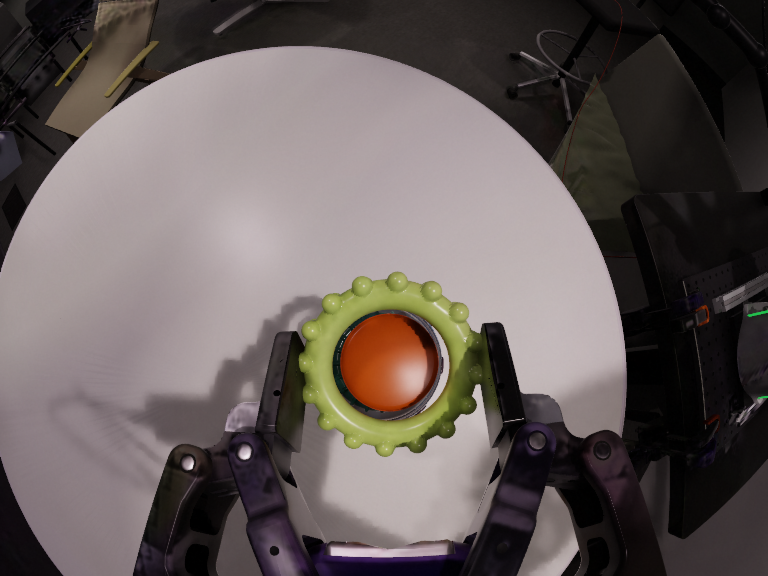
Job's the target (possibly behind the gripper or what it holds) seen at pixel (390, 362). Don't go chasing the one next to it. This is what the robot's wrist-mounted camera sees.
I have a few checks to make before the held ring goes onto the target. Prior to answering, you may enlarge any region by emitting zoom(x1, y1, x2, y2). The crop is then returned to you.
zoom(230, 260, 530, 560)
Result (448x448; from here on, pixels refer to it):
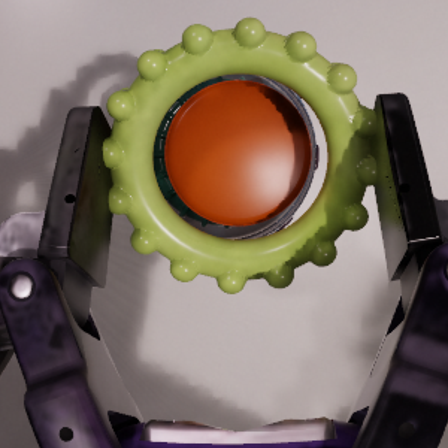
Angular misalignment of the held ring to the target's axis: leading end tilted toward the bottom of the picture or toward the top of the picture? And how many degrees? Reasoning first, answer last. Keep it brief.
Leading end at [240, 153]
10 mm back along its center line: [240, 164]
If it were straight, that would be at [244, 153]
The difference has a component of 10.8 px toward the bottom of the picture
At about 4.28 px/mm, that's 10.8 / 4.28 = 2.5 mm
Its back end leans asin(2.5 / 10) = 14° that way, so its leading end points toward the top of the picture
Answer: 14 degrees up
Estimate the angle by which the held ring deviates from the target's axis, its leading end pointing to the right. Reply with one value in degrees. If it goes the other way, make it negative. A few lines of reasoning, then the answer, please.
Leading end at [240, 153]
10 mm back along its center line: [240, 164]
If it were straight, that would be at [244, 153]
The difference has a component of 3.9 px to the left
At about 4.3 px/mm, that's 3.9 / 4.3 = 0.9 mm
Its back end leans asin(0.9 / 10) = 5° that way, so its leading end points to the right
Answer: 5
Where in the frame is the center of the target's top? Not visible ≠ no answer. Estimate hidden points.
[239, 153]
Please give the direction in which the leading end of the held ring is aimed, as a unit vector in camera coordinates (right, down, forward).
[0.03, -0.04, 1.00]
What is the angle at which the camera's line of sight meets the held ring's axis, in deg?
15
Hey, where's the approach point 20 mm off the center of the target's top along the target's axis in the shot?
[247, 153]
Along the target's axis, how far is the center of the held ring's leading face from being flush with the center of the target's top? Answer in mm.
Unclear when looking along the axis: about 6 to 21 mm. A side view would settle it.
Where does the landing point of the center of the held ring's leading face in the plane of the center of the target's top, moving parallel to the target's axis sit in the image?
[238, 153]
